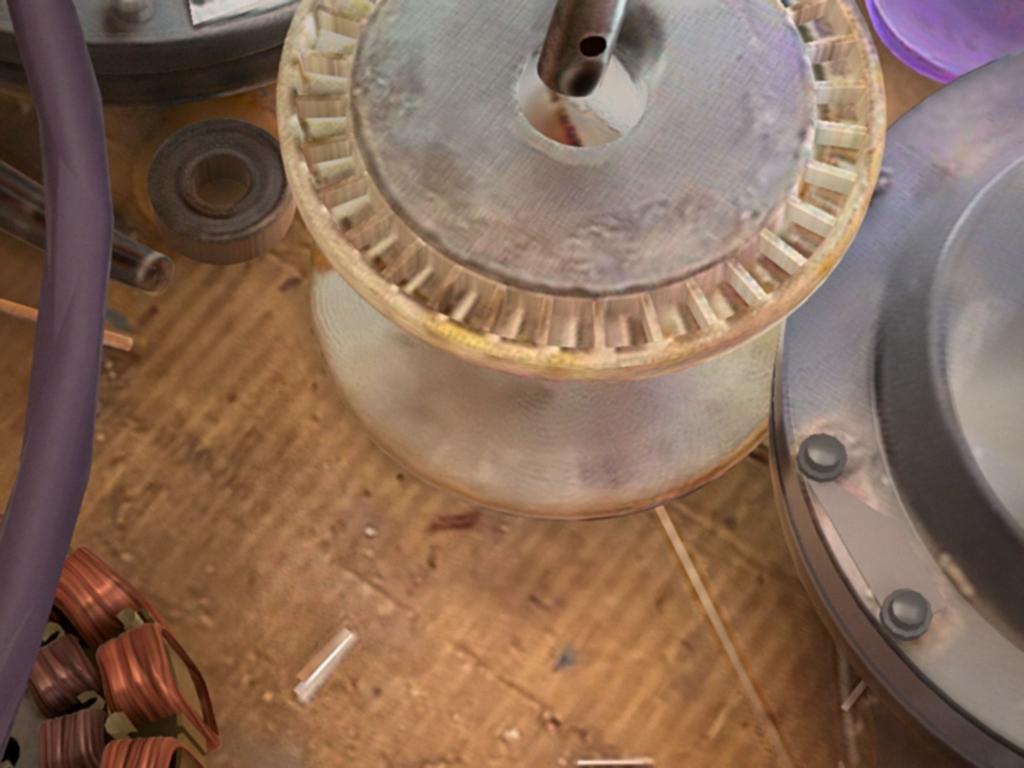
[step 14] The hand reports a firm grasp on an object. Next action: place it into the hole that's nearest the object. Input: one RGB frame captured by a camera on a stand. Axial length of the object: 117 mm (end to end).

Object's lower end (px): (569,75)
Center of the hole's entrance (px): (582,90)
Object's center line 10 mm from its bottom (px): (580,38)
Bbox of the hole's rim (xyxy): [517, 36, 647, 146]
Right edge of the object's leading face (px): (602,82)
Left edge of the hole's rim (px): (516,85)
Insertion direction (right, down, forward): [-0.02, 0.43, 0.90]
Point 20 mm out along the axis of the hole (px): (587,35)
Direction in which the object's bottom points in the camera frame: [-0.22, 0.64, 0.74]
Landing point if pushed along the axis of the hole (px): (567,89)
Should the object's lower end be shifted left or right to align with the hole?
Right
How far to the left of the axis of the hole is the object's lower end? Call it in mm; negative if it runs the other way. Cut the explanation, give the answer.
3.0
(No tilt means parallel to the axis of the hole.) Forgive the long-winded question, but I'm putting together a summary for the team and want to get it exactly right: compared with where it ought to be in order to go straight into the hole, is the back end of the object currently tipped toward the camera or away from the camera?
Away
